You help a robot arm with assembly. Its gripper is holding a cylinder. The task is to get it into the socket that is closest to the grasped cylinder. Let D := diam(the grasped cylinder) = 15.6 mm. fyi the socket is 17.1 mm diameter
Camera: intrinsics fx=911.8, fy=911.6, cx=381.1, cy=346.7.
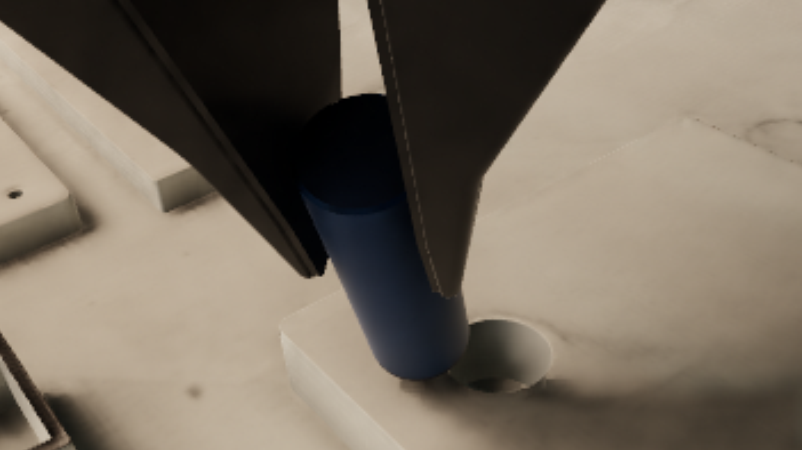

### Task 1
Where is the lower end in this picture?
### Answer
(419, 335)
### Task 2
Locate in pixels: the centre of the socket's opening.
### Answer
(496, 354)
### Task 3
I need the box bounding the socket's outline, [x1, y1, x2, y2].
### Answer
[443, 319, 550, 392]
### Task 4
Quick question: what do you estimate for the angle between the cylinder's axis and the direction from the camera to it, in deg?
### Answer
25
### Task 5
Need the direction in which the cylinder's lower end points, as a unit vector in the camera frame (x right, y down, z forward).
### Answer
[0.16, 0.39, 0.91]
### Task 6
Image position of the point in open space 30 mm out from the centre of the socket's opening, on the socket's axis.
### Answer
(498, 195)
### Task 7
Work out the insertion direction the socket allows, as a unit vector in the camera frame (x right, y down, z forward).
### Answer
[0.08, 0.74, 0.67]
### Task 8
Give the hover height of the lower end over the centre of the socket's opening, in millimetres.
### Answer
6.3
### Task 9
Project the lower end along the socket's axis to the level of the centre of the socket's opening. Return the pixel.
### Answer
(421, 364)
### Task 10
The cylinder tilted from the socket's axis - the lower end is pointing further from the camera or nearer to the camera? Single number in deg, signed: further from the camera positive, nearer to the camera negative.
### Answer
24
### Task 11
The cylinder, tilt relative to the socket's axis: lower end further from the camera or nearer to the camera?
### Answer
further
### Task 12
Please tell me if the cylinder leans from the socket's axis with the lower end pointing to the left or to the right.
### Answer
right
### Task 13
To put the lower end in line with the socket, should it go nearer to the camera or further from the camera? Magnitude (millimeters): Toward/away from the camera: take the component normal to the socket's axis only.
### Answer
2.0 mm further
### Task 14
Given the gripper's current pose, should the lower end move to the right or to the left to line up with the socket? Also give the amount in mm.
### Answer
12.1 mm right
